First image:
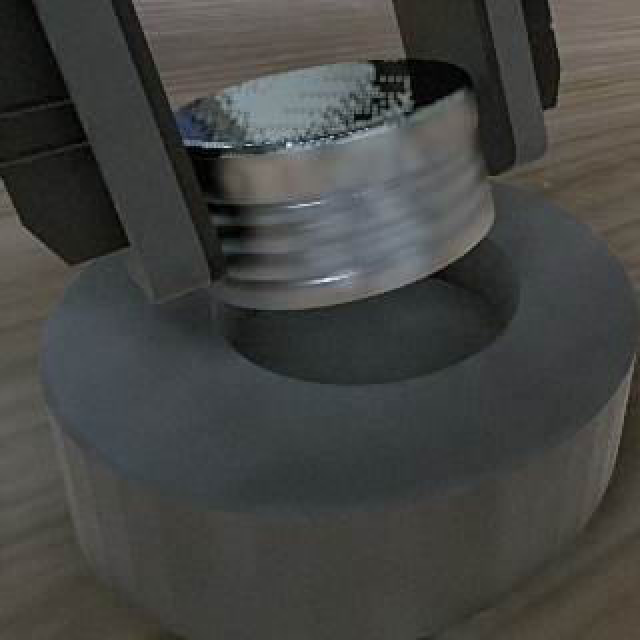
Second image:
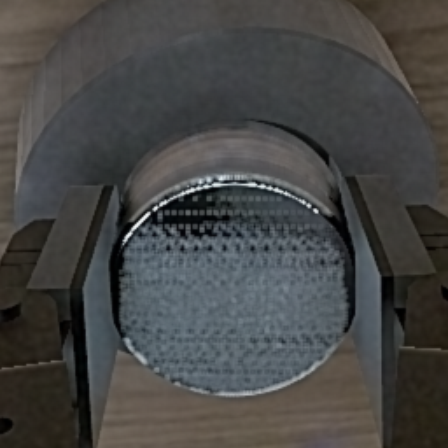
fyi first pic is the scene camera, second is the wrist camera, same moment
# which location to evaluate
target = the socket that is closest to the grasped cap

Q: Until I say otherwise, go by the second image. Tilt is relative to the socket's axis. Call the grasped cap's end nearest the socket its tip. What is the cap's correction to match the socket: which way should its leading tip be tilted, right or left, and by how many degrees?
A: Left, 5 degrees
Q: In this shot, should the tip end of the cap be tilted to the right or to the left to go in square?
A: It should be tilted to the left.
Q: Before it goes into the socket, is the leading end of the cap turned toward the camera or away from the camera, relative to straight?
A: away
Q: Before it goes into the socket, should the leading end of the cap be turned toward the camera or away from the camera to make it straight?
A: toward
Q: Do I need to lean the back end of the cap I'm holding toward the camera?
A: No.
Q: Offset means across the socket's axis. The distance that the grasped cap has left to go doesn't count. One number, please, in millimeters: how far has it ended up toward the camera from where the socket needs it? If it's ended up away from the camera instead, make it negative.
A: +4 mm
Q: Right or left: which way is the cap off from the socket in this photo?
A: It's off to the left.
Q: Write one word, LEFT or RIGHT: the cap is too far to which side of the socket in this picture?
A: LEFT
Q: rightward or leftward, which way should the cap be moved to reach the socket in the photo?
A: rightward
